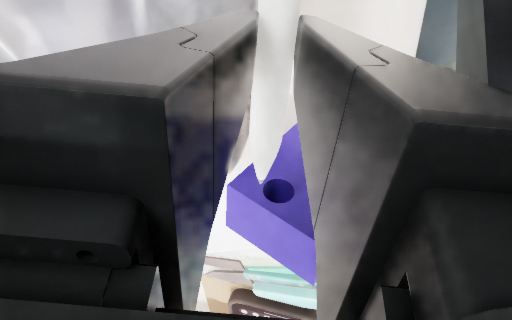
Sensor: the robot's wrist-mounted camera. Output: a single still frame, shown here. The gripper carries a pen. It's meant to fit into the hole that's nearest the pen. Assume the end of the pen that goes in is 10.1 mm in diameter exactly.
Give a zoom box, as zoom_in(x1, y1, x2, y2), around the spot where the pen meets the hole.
zoom_in(180, 80, 390, 290)
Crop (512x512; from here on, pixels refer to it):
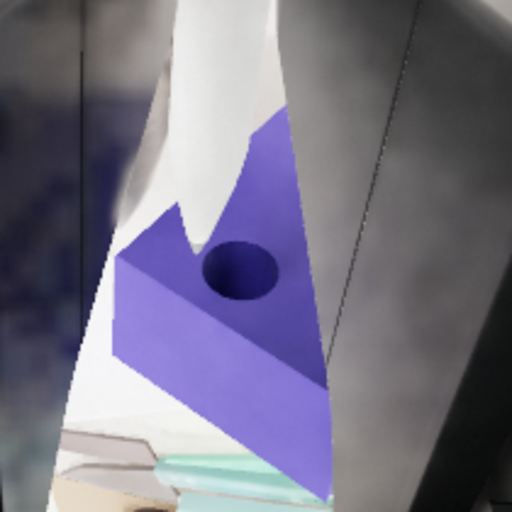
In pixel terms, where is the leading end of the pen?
[196, 252]
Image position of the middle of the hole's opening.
[240, 270]
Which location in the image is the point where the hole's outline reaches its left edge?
[201, 265]
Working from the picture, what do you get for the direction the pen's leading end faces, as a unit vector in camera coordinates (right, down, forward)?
[-0.06, 0.69, 0.72]
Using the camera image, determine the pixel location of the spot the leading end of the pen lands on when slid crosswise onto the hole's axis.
[249, 208]
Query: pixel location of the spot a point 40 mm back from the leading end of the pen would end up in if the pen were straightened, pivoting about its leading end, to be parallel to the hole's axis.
[219, 22]
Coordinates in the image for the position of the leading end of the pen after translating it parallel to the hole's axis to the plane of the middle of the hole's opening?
[190, 314]
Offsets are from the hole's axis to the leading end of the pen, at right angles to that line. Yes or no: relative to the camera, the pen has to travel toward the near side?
No
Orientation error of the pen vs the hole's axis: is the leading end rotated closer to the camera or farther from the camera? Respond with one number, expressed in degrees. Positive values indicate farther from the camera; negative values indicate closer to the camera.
0
